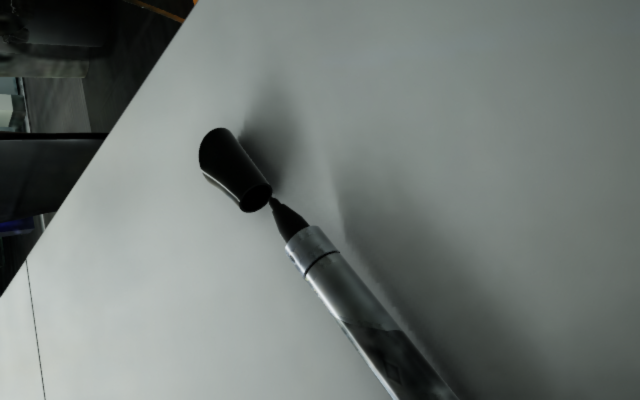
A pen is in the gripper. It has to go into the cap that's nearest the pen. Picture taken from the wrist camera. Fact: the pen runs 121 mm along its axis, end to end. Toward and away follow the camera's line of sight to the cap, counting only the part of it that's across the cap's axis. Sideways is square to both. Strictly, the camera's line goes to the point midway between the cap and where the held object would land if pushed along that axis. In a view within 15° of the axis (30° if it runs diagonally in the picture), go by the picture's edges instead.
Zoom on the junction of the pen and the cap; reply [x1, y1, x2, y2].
[200, 100, 330, 230]
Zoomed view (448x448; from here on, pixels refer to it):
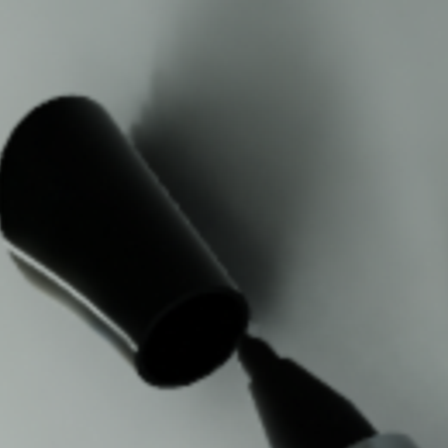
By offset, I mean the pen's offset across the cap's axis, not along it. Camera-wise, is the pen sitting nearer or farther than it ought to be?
nearer
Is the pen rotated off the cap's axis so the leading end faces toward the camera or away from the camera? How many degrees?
toward, 3 degrees
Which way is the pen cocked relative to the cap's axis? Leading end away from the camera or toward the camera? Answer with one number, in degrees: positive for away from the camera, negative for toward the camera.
-3
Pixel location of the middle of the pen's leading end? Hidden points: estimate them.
(240, 337)
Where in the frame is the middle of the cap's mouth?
(193, 338)
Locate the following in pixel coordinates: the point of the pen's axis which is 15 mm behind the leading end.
(311, 429)
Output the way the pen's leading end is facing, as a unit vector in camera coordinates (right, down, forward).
[-0.56, -0.66, 0.51]
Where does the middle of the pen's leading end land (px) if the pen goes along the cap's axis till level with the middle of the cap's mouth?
(190, 276)
